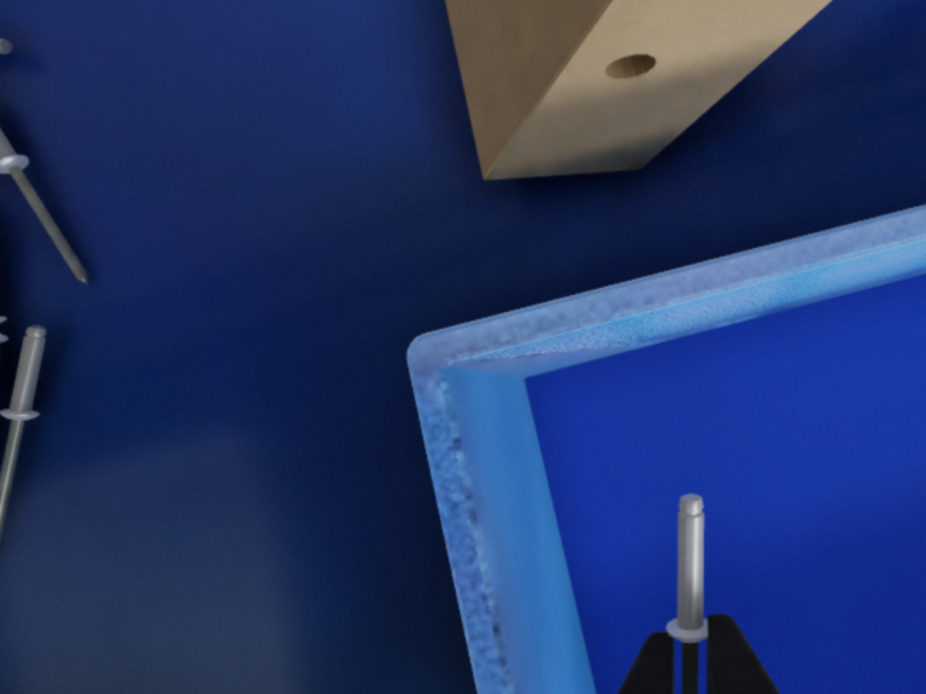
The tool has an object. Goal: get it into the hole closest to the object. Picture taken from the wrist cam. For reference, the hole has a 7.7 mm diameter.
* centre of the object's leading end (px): [691, 493]

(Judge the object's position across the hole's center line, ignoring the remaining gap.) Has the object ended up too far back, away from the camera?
No
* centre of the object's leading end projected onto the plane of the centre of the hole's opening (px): [587, 52]
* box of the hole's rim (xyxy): [605, 54, 656, 78]
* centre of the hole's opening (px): [630, 66]
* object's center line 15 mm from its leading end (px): [690, 609]
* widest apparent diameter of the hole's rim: 52 px
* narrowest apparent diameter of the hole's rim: 22 px

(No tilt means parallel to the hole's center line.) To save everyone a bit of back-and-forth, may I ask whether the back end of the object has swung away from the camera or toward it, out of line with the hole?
Away

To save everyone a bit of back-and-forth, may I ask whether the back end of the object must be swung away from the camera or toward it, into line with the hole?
Toward

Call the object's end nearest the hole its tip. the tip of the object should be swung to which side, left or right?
left

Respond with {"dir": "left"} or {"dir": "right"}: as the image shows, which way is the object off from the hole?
{"dir": "left"}

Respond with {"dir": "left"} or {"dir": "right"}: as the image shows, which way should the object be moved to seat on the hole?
{"dir": "right"}
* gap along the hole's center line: 60 mm
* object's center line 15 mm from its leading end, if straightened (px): [719, 613]
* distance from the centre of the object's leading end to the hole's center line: 9 mm
